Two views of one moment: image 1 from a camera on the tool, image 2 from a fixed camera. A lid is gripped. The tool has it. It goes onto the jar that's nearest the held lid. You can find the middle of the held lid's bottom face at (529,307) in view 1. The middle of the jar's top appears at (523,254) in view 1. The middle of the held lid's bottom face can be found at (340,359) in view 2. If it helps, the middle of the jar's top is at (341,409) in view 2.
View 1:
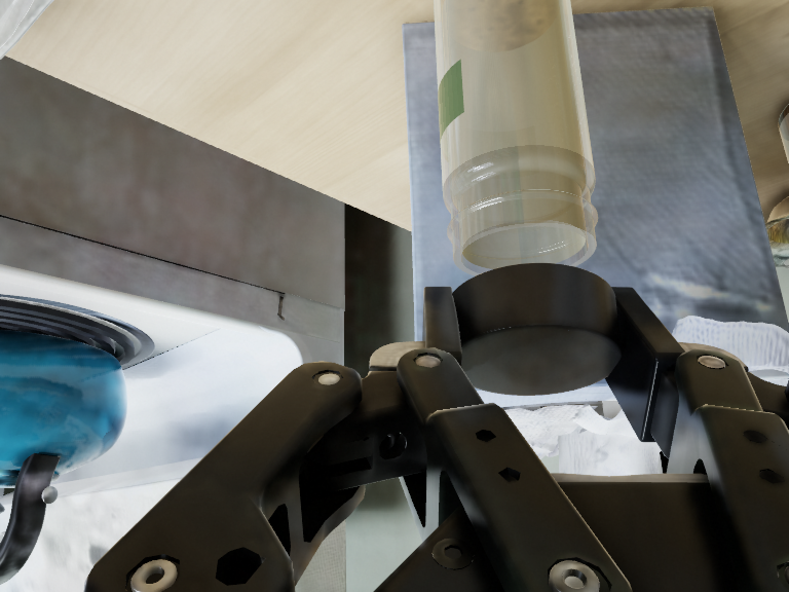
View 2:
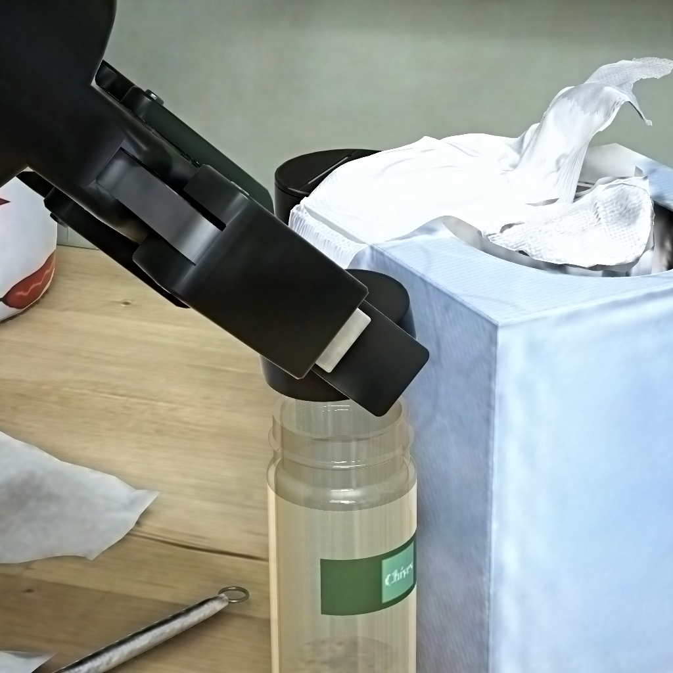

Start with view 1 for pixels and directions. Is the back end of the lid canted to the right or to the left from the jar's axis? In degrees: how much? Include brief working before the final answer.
Leading end at (529,307)
10 mm back along its center line: (531,343)
If it were straight, that would be at (532,345)
The difference has a component of 0.7 px to the left
At about 4.18 px/mm, that's 0.7 / 4.18 = 0.2 mm
Its back end leans asin(0.2 / 10) = 1° that way, so its leading end points to the right
Answer: 1° left
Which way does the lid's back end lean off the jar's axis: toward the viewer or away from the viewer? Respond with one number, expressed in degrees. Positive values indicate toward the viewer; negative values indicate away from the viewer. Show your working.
If it were straight, the lid would be seen about 72° from end-on
It's seen about 61° from end-on
Its back end leans 72 - 61 = 11° toward the viewer, so its leading end points away from the viewer
Answer: 11
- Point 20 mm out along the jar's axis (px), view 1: (530,328)
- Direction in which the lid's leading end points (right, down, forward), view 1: [0.04, -0.86, 0.51]
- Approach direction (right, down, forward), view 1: [-0.02, -0.94, 0.34]
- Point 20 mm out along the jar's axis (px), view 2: (340,339)
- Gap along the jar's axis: 14.5 mm
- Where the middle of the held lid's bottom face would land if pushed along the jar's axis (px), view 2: (340,409)
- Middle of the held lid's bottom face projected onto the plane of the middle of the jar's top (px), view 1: (523,254)
